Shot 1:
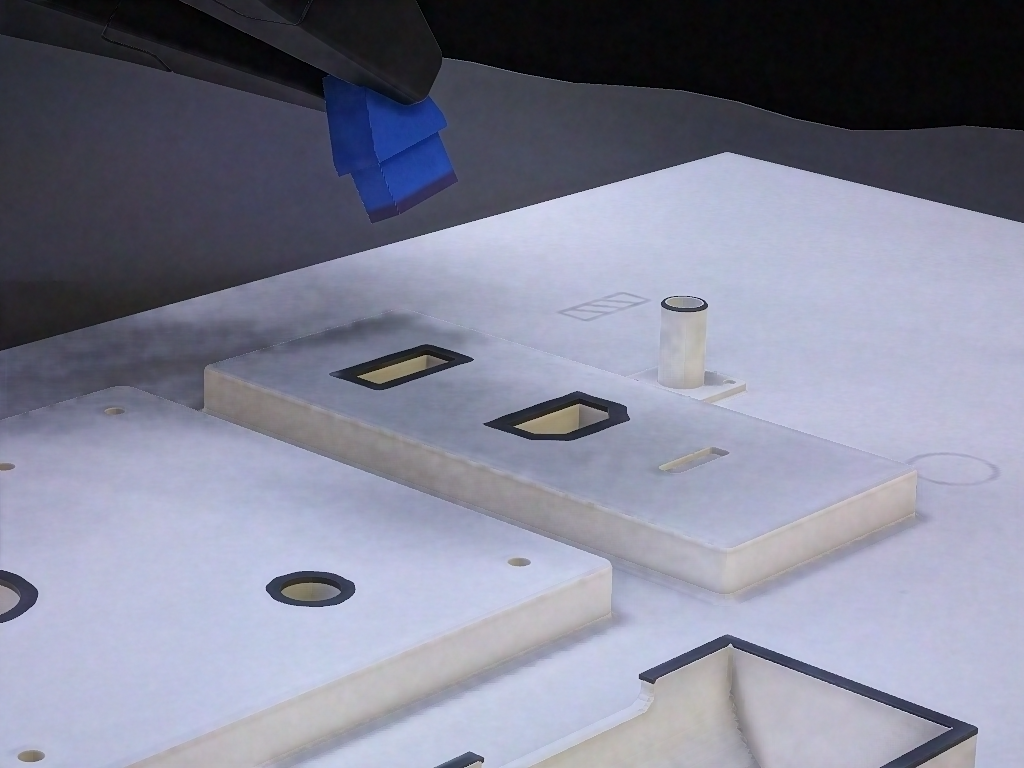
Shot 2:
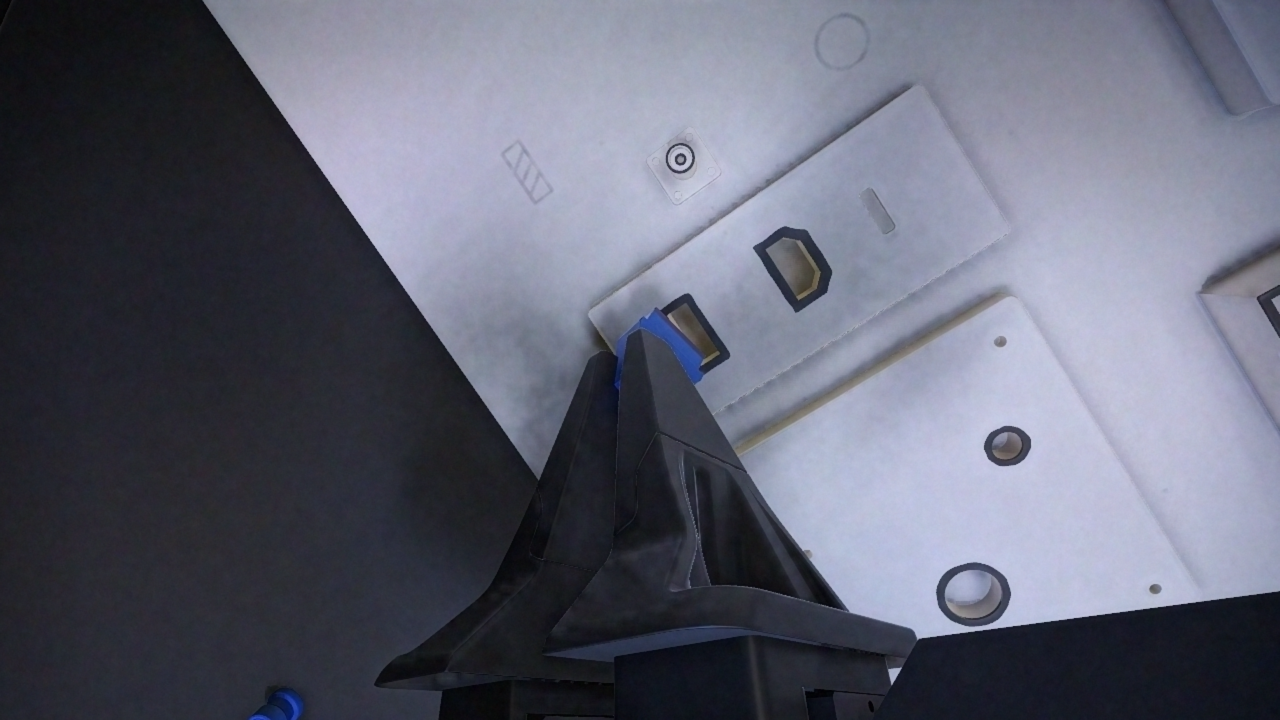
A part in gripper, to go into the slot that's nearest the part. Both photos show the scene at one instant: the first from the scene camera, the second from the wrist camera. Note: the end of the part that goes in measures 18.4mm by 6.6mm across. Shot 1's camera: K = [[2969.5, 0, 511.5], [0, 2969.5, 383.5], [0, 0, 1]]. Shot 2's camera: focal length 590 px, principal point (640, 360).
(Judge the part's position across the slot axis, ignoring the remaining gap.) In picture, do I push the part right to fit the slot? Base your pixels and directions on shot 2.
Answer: Yes
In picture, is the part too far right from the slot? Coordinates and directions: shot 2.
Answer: No
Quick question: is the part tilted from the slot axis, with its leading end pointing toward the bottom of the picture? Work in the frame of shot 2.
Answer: no
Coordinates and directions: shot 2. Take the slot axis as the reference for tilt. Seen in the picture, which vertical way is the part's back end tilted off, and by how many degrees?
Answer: Down, 21°
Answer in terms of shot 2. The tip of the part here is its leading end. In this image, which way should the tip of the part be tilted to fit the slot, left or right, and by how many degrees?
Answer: Left, 13 degrees
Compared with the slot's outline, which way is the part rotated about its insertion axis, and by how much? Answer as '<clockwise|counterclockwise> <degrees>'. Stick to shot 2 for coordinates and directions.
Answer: counterclockwise 10
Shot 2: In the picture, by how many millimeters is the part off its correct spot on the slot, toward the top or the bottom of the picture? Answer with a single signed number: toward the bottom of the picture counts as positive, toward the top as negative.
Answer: -2.6 mm
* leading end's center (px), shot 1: (415, 202)
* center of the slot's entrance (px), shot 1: (403, 366)
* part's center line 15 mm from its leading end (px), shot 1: (381, 121)
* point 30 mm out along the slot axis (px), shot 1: (405, 199)
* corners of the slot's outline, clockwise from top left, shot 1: (348, 373), (426, 349), (457, 359), (379, 384)
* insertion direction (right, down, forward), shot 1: [-0.02, 0.94, 0.33]
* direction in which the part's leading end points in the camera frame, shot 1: [0.38, 0.91, 0.17]
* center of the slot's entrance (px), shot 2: (693, 334)
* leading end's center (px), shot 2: (673, 338)
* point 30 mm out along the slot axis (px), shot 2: (688, 349)
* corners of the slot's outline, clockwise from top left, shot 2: (666, 315), (686, 302), (720, 354), (700, 366)
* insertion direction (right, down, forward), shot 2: [0.13, -0.17, 0.98]
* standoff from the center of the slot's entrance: 28.3 mm
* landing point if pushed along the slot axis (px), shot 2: (680, 326)
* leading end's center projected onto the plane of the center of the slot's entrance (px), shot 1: (413, 358)
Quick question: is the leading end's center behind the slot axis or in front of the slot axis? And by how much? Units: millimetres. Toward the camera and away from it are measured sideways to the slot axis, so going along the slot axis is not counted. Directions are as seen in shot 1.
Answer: 4.5 mm behind
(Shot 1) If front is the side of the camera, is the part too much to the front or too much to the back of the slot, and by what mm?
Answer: Too much to the back, 4.5 mm.
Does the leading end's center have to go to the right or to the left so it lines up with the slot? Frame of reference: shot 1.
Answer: left
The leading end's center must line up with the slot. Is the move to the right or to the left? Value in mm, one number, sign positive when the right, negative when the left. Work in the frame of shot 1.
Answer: -1.7
